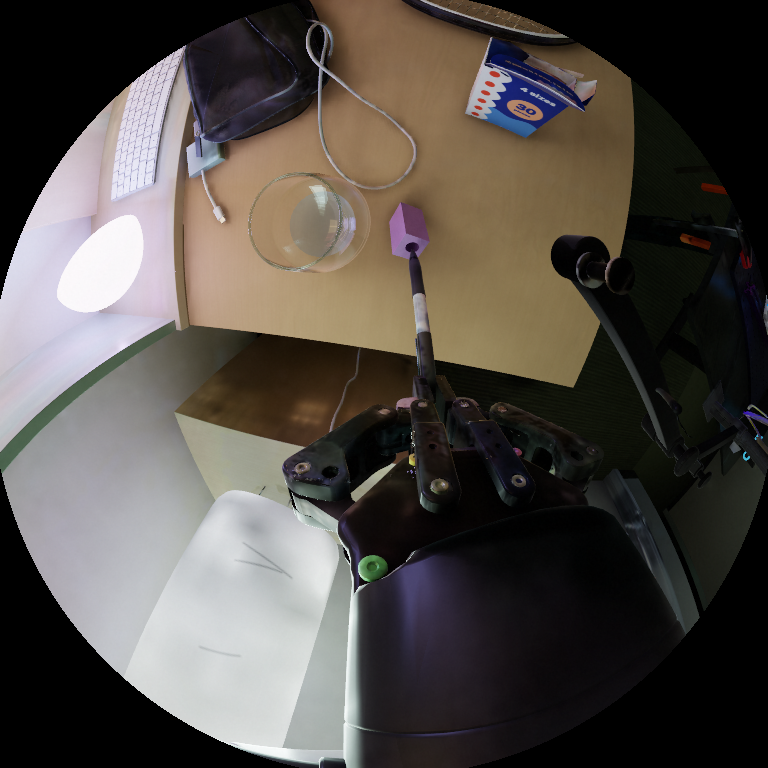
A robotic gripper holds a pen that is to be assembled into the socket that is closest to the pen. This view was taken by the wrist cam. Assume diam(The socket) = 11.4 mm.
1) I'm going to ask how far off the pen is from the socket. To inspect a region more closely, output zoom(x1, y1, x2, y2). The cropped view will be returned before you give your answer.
zoom(360, 220, 460, 320)
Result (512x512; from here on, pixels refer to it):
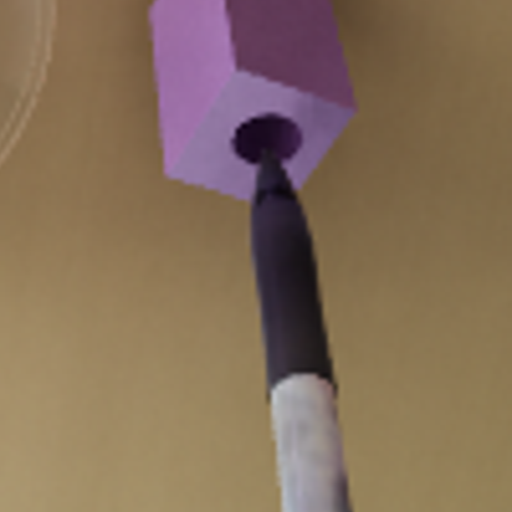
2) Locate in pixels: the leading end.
[267, 150]
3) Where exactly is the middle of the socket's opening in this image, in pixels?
[267, 140]
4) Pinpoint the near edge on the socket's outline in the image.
[263, 114]
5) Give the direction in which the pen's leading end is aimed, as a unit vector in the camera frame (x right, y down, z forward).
[-0.04, -0.95, 0.32]
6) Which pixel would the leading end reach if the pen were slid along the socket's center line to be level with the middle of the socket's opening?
[266, 142]
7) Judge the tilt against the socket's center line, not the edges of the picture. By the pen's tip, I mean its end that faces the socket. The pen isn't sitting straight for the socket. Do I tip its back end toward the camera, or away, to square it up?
Toward
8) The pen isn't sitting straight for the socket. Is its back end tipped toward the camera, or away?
Away
